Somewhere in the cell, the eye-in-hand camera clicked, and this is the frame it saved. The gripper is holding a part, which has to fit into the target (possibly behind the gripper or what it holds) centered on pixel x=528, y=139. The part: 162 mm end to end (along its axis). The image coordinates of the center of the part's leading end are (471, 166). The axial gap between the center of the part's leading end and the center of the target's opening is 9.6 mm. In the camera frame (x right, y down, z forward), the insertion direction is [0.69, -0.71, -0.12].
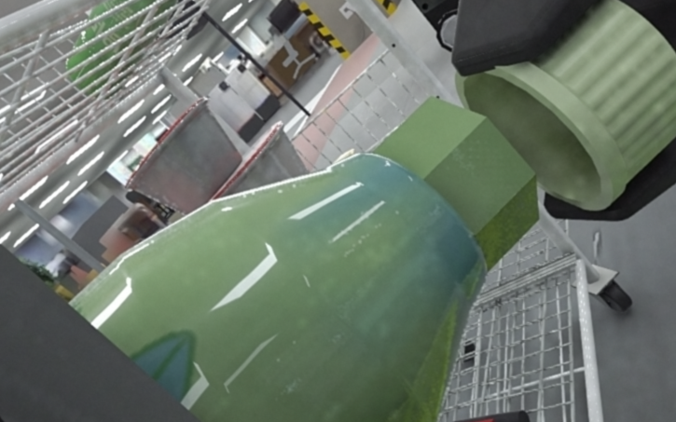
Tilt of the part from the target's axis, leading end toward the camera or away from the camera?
Away
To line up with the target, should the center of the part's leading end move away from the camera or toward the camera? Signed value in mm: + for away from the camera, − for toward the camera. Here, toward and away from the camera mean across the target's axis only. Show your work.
Leading end at (471, 166), target at (528, 139)
Gap along the axis ≈ 9.6 mm
Pushed straight in, it lands at (515, 121)
Its miss has a component of 4.5 px toward the camera
Scale that way ≈ 2.26 px/mm
Offset = 4.5 / 2.26 = 2.0 mm
Answer: 2.0
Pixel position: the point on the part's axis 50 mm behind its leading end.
(246, 391)
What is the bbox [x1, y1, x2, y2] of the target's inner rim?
[463, 72, 602, 200]
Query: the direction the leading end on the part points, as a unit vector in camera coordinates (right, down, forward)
[0.71, -0.70, 0.11]
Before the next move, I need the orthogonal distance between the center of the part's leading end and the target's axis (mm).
4.0 mm
